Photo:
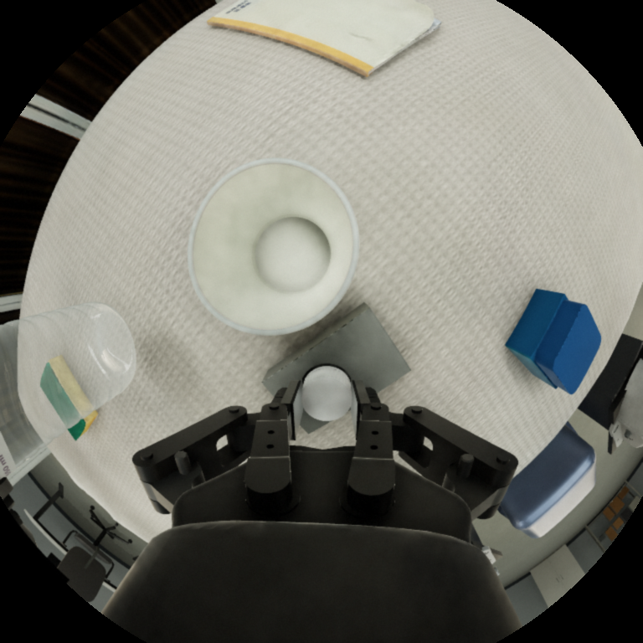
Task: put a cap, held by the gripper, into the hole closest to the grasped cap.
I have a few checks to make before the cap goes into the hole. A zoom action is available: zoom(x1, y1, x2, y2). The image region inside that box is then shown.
zoom(290, 330, 390, 430)
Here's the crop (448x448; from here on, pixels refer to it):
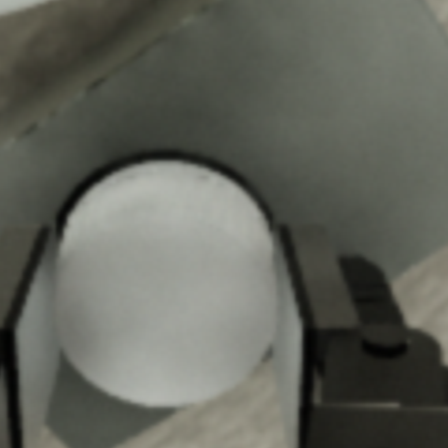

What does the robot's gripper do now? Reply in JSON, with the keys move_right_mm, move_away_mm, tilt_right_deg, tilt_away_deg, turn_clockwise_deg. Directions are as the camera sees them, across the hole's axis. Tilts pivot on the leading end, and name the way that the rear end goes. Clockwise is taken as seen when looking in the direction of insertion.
{"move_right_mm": -0.3, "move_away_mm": 0.1, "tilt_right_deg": 1, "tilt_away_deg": 2, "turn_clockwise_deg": 0}

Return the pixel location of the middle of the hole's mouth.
(164, 256)

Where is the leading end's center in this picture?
(166, 259)

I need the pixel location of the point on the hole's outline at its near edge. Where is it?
(164, 149)

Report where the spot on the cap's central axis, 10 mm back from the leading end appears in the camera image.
(165, 289)

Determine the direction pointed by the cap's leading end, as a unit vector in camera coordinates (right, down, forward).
[0.04, -0.19, 0.98]

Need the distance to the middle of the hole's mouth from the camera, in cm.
17.2 cm

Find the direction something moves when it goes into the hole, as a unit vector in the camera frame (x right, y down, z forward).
[0.02, -0.21, 0.98]

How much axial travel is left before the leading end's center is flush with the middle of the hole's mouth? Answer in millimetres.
1.3 mm

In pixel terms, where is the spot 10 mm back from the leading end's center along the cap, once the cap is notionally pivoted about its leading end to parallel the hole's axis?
(166, 291)

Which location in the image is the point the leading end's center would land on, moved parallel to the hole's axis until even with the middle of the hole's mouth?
(166, 255)
